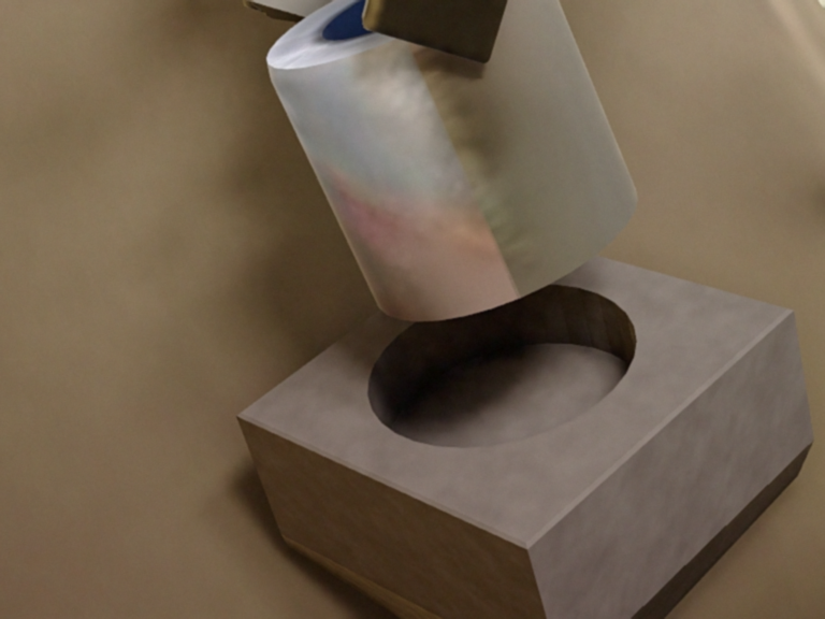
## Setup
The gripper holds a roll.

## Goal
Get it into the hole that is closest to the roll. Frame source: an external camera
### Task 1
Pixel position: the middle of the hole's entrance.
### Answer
[500, 360]
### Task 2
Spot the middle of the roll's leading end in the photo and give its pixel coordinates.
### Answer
[504, 243]
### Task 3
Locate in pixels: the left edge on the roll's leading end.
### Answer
[375, 298]
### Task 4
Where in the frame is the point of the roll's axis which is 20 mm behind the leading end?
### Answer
[465, 156]
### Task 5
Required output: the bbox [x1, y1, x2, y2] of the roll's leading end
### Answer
[376, 173, 636, 321]
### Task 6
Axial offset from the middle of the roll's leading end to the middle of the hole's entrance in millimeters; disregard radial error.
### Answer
25.9 mm
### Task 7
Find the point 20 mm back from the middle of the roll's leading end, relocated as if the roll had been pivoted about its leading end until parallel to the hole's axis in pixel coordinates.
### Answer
[481, 156]
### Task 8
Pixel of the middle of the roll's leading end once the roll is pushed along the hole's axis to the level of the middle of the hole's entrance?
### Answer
[531, 349]
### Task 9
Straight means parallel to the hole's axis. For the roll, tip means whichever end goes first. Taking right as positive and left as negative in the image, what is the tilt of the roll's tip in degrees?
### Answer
9°
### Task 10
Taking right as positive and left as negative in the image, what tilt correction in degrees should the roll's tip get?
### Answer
-9°
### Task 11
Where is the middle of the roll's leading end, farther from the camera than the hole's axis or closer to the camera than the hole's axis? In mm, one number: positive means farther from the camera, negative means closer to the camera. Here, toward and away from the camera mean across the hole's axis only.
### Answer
1.2
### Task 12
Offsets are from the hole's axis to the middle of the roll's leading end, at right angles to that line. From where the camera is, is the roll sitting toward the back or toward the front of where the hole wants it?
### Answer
back
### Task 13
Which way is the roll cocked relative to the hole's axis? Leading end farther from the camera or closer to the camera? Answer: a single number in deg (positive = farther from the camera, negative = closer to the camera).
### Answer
-8
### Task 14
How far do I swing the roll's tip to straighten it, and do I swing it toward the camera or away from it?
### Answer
8°, away from the camera
